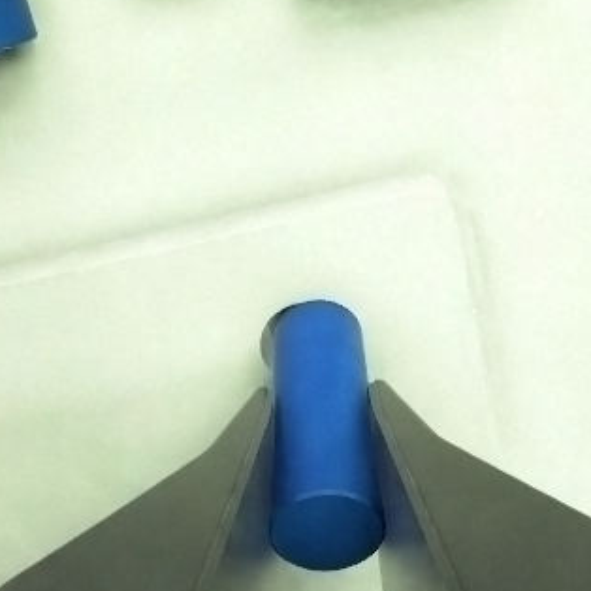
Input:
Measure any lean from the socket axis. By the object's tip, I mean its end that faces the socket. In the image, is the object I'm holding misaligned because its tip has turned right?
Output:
No
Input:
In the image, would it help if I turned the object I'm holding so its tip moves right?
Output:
Yes
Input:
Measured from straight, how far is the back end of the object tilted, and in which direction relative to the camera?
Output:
8°, away from the camera
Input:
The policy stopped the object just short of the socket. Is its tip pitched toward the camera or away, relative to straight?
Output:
Its tip is pitched toward the camera.
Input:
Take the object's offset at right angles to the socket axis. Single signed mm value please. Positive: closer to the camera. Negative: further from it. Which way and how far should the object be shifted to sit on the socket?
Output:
-4.3
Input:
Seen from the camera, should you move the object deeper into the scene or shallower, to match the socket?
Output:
Deeper
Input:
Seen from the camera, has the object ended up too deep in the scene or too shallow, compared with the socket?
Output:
Too shallow
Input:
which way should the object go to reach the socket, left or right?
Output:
left
